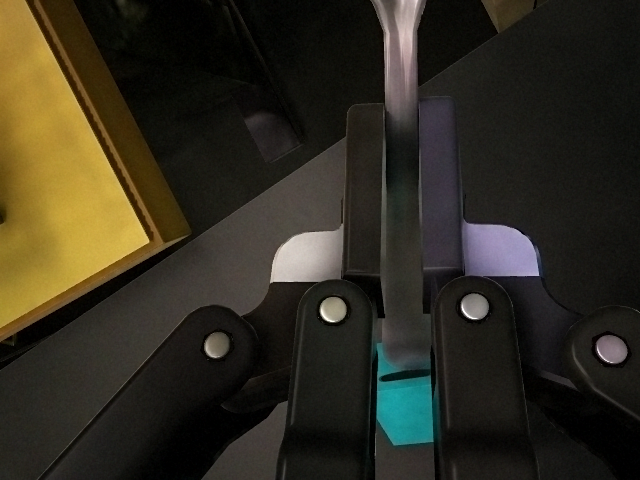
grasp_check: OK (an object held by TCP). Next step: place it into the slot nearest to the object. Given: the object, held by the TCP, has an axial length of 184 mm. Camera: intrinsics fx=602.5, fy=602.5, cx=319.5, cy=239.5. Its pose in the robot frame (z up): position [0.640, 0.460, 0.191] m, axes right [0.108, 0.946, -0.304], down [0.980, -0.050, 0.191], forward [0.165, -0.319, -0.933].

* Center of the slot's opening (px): (405, 374)
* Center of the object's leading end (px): (408, 368)
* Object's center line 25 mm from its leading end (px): (405, 322)
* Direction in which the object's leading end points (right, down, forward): [0.13, 0.67, 0.73]
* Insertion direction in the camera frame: [0.38, 0.69, 0.61]
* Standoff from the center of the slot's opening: 0.32 cm
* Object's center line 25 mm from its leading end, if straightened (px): (383, 319)
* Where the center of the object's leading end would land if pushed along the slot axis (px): (411, 373)
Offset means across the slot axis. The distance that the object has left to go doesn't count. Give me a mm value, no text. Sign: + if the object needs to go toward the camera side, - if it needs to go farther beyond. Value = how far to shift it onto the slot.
-0.7
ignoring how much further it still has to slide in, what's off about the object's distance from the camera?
it's too close
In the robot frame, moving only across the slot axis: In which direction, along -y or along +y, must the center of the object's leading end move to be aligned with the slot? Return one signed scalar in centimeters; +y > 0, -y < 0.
-0.18
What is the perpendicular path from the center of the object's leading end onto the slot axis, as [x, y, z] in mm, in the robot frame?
[0.3, -1.8, 0.1]
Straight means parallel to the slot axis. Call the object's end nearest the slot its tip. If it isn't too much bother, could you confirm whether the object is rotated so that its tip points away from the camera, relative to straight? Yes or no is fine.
Yes
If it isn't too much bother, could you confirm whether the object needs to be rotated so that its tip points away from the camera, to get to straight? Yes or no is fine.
No
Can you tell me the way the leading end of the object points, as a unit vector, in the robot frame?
[0.80, -0.14, -0.59]
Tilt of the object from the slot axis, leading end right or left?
Left
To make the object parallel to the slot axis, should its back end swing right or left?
Left
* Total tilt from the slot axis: 16 degrees
